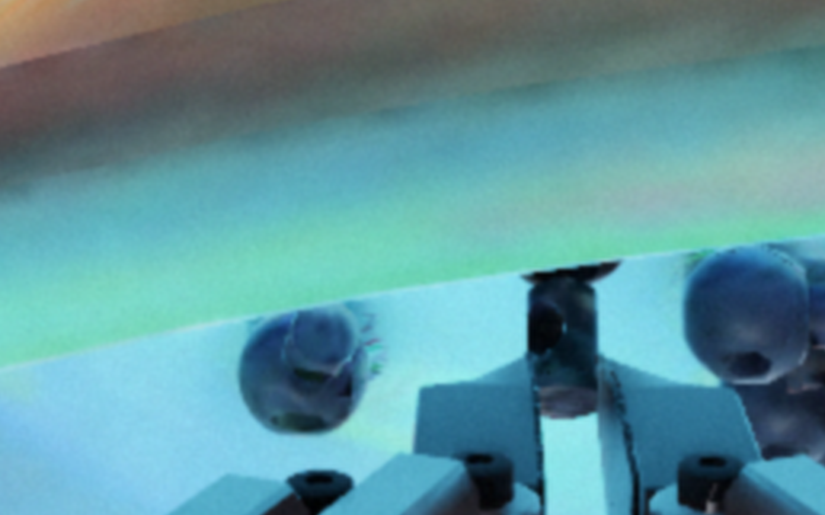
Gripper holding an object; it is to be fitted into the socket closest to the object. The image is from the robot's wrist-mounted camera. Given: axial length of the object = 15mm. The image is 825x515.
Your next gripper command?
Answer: It's lined up and straight, so slide it straight in.
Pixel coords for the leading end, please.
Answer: (561, 279)
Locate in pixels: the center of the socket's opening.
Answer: (563, 266)
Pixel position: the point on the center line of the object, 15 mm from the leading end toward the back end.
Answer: (563, 399)
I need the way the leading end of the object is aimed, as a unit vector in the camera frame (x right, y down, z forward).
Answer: [0.00, -0.80, 0.59]
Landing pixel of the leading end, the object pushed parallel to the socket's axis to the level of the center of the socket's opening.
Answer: (561, 266)
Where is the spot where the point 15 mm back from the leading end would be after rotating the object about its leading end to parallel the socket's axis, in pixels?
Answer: (562, 399)
